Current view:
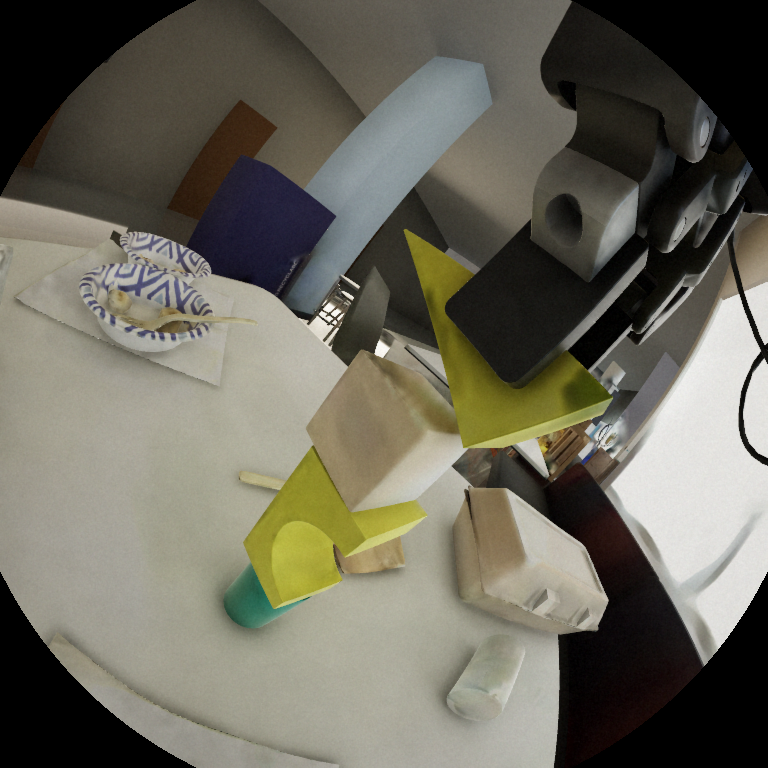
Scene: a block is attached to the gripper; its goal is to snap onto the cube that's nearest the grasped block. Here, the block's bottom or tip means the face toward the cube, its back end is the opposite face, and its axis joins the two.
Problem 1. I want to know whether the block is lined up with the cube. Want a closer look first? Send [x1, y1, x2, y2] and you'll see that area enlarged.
[210, 140, 590, 520]
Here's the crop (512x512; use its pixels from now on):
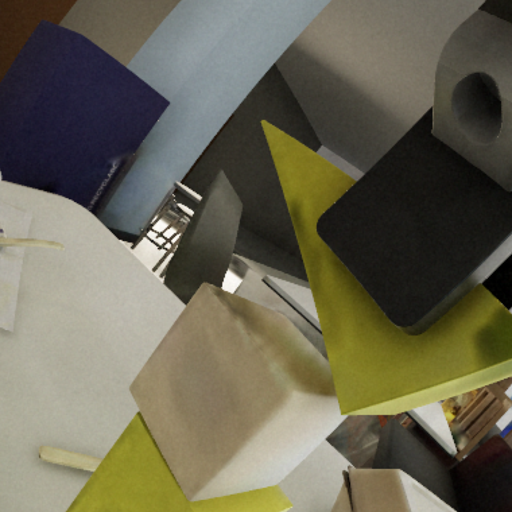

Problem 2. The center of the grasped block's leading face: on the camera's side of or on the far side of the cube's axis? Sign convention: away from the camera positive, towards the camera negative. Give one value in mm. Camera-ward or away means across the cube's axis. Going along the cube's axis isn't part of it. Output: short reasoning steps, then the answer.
Bottom at (332, 263), cube at (289, 343)
Gap along the axis ≈ 16.6 mm
Pushed straight on, it lands at (280, 326)
Its miss has a component of 6.8 px away from the camera
Scale that way ≈ 1.17 px/mm
Offset = 6.8 / 1.17 = 5.8 mm
So: 5.8

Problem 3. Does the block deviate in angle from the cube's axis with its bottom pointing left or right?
left

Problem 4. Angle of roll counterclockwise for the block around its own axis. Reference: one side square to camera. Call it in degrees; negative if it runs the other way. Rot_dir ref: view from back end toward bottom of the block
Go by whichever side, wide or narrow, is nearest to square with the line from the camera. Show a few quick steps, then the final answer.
Across its bottom, its midline runs from (295, 155) to (372, 415)
Square to the camera, that would run from (264, 132) to (390, 398)
So it's rolled about 28° clockwise
So: -28

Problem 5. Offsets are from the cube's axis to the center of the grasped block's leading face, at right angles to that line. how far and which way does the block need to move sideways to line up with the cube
3.5 mm right

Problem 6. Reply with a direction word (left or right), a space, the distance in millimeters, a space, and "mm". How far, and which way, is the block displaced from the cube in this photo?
left 3.5 mm

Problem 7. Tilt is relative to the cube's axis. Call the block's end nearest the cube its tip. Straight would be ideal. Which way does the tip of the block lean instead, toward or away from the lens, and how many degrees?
Away from the lens, 16°
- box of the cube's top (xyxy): [201, 278, 365, 400]
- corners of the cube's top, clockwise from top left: (201, 278), (284, 313), (365, 400), (296, 393)
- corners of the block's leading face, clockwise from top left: (260, 121), (323, 184), (394, 414), (340, 415)
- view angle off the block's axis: 74°
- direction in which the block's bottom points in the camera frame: [-0.77, 0.34, 0.54]
